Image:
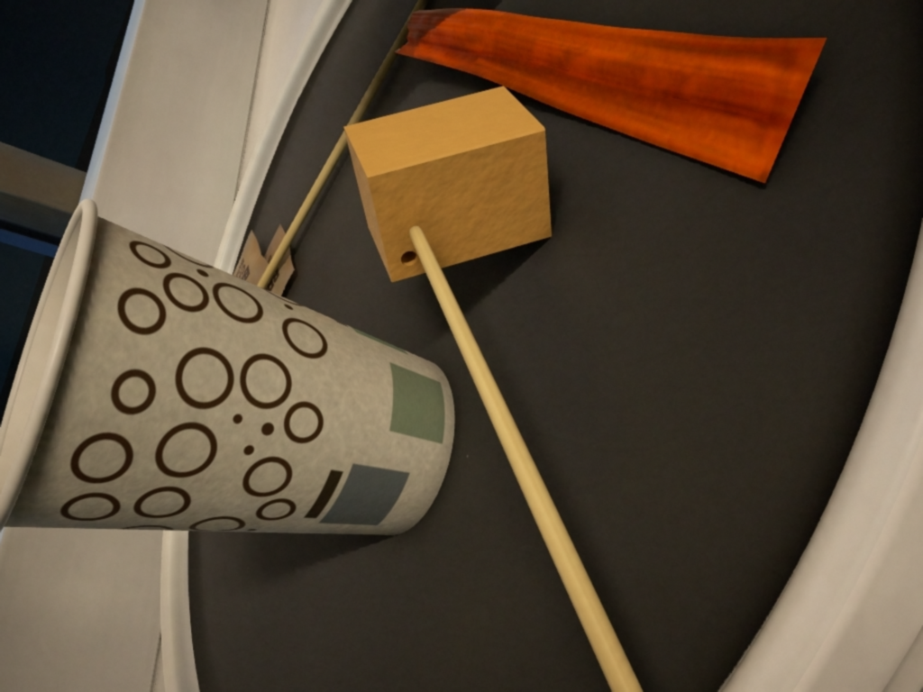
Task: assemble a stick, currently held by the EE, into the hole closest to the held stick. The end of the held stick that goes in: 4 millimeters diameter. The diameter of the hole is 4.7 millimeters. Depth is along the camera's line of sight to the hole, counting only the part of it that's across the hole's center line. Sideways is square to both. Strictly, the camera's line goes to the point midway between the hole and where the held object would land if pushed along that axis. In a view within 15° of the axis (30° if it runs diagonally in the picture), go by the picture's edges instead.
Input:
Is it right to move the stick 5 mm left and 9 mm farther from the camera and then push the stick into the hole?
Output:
No. Swing the stick's back end 10° closer to the camera, pivoting on its leading end. Then make that move, and guide it straight in.
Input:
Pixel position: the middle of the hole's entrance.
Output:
(409, 258)
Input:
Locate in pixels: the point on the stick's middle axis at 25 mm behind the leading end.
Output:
(443, 292)
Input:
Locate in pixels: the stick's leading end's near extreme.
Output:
(412, 224)
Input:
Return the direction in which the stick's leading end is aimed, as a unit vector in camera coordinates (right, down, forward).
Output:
[-0.33, -0.72, 0.62]
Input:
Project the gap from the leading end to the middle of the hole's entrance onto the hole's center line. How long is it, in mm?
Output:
2 mm
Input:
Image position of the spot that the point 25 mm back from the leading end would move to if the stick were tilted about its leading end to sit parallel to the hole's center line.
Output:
(440, 279)
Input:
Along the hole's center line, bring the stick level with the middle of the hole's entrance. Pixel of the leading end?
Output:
(412, 226)
